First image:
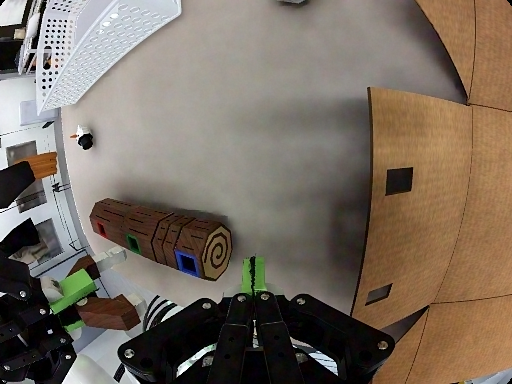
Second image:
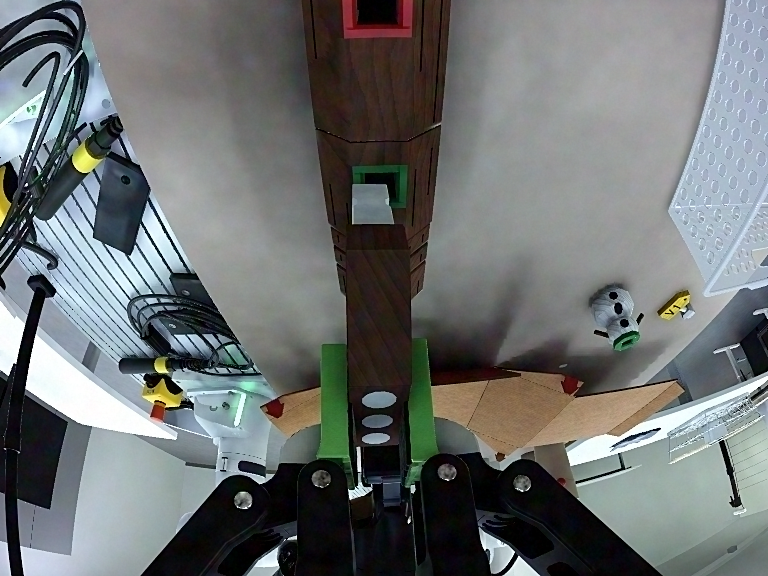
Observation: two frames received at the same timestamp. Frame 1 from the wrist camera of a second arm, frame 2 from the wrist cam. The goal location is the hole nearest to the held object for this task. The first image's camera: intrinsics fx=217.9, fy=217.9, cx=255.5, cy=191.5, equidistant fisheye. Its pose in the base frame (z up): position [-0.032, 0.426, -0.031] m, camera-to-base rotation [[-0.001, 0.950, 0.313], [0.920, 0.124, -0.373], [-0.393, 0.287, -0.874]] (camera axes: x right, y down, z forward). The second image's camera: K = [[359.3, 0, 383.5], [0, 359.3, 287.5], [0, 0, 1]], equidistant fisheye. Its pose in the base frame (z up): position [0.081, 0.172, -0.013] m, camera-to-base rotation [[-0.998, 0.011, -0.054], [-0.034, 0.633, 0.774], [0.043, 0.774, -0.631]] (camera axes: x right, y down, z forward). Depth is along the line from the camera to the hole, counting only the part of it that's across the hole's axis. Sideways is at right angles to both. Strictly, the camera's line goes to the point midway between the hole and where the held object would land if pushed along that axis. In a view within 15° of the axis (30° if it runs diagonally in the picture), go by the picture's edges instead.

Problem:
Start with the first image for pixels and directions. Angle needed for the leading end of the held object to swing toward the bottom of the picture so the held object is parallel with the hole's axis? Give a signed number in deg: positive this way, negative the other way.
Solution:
-6
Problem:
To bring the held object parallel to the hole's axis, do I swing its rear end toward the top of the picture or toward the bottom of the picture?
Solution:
down
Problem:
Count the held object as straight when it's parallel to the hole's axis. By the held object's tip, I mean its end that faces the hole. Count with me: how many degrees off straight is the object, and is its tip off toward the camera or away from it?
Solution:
6 degrees, toward the camera.
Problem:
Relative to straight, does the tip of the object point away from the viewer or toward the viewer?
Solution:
toward
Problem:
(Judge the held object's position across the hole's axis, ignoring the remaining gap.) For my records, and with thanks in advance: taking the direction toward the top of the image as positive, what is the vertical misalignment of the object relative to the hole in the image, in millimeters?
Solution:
-2 mm
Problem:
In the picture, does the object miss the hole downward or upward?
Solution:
It misses downward in the picture.
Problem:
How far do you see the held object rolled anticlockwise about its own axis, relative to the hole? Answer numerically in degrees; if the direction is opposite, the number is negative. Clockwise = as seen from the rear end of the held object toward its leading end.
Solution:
-4
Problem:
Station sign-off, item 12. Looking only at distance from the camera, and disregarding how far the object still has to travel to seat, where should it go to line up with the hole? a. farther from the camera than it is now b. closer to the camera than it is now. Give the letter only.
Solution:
b
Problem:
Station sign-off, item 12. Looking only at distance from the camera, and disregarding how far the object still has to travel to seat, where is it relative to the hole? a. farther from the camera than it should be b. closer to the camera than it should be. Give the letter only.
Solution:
a
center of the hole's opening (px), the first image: (133, 244)
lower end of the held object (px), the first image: (124, 251)
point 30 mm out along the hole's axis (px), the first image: (109, 258)
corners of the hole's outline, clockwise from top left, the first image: (127, 236), (135, 239), (139, 252), (131, 248)
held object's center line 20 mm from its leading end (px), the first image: (107, 259)
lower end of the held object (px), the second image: (368, 194)
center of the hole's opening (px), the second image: (380, 187)
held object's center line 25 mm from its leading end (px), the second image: (372, 232)
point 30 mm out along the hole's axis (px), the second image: (383, 239)
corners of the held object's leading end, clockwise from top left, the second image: (354, 182), (383, 182), (381, 206), (354, 206)
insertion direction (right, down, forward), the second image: [-0.04, -0.77, 0.63]
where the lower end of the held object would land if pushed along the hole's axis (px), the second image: (368, 179)
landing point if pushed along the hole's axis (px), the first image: (132, 247)
